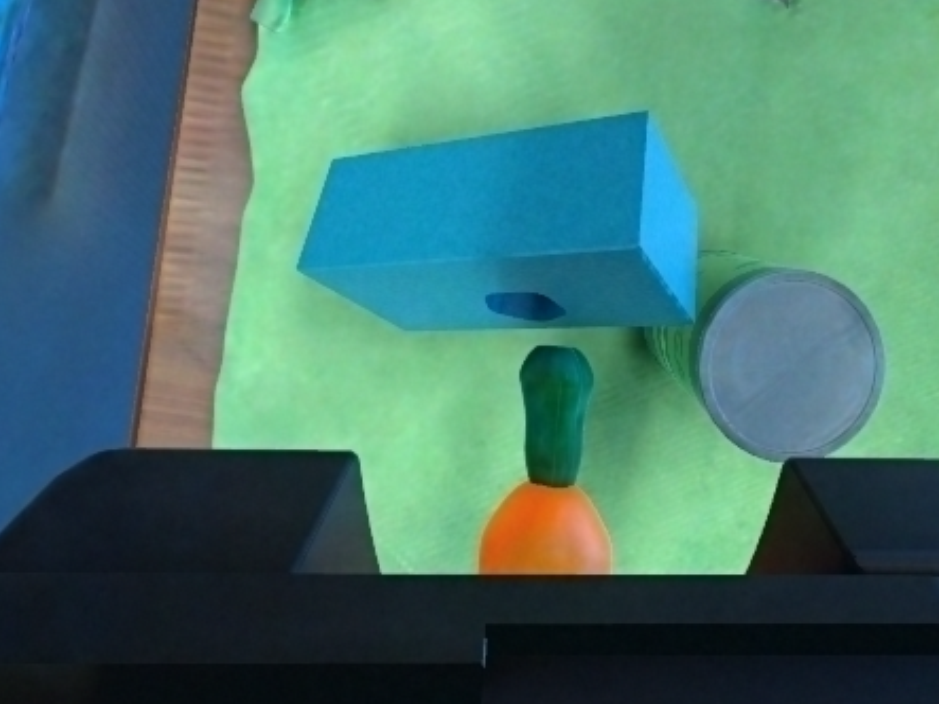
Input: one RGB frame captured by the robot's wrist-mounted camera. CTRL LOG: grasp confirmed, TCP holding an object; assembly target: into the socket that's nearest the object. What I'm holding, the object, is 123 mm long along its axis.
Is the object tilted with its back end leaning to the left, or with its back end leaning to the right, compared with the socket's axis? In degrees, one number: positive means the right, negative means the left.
5
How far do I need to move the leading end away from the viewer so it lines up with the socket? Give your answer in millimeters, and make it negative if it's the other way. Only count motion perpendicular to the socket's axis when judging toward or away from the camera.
-7.6
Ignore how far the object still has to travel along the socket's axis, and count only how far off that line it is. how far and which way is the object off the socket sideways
8.5 mm right
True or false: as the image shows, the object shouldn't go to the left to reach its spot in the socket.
False
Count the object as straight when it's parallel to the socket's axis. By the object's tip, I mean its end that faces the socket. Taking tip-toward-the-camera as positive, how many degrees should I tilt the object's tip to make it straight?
-15 degrees
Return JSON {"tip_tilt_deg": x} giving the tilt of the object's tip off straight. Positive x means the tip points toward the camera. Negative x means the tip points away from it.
{"tip_tilt_deg": 15}
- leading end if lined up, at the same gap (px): [521, 330]
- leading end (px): [557, 345]
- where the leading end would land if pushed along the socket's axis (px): [560, 322]
